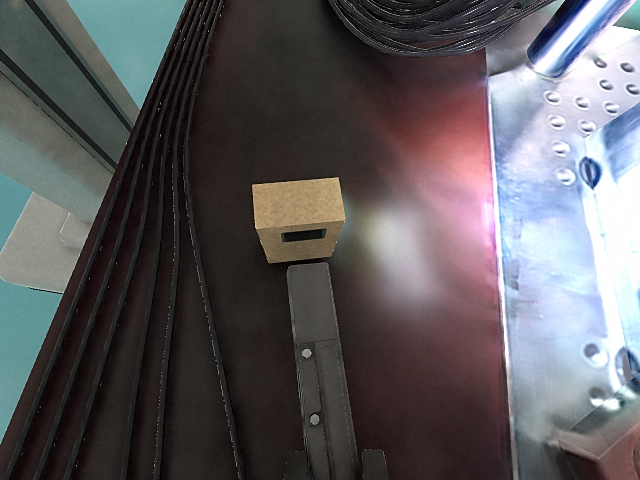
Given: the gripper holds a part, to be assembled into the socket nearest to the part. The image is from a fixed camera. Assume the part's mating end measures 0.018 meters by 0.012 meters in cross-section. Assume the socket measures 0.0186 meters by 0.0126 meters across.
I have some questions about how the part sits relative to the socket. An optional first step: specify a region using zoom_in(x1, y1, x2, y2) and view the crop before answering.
zoom_in(140, 190, 400, 450)
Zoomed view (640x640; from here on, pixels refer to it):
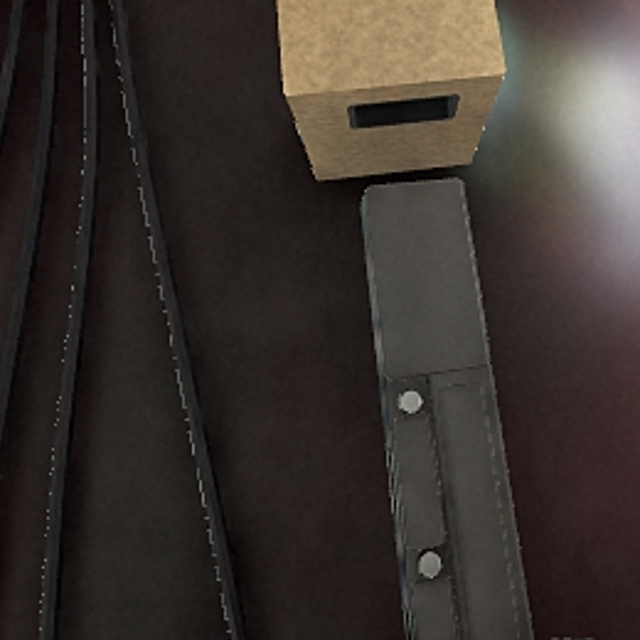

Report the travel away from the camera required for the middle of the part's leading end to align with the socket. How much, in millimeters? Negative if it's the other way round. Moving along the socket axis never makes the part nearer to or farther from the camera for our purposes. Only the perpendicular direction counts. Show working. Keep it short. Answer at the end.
Leading end at (410,189), socket at (403,112)
Gap along the axis ≈ 15.3 mm
Pushed straight in, it lands at (400,111)
Its miss has a component of 1.2 px towards the camera
Scale that way ≈ 1.73 px/mm
Offset = 1.2 / 1.73 = 0.7 mm
Answer: 0.7

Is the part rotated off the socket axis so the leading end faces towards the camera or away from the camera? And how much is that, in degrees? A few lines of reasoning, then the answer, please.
If it were straight, the part would be seen about 77° from end-on
It's seen about 75° from end-on
Its tail end leans 77 - 75 = 2° towards the camera, so its leading end points away from the camera
Answer: 2° away

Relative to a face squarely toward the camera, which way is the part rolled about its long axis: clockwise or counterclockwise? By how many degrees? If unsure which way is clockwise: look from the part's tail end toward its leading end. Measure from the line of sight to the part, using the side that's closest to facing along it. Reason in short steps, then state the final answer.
Across its leading end, its midline runs from (361,193) to (457,184)
Square to the camera, that would run from (361,195) to (458,182)
So it's rolled about 10° clockwise
Answer: 10° clockwise

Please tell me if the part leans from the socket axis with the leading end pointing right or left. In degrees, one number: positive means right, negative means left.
0

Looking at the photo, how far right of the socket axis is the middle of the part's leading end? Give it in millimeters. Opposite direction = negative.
-0.5

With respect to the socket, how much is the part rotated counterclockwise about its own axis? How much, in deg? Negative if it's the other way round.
-7
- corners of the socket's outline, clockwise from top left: (353,106), (453,95), (448,118), (356,128)
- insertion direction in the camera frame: [-0.13, -0.94, 0.31]
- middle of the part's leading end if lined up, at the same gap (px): (413,189)
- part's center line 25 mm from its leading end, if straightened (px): (427,327)
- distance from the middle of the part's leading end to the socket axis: 0.9 mm
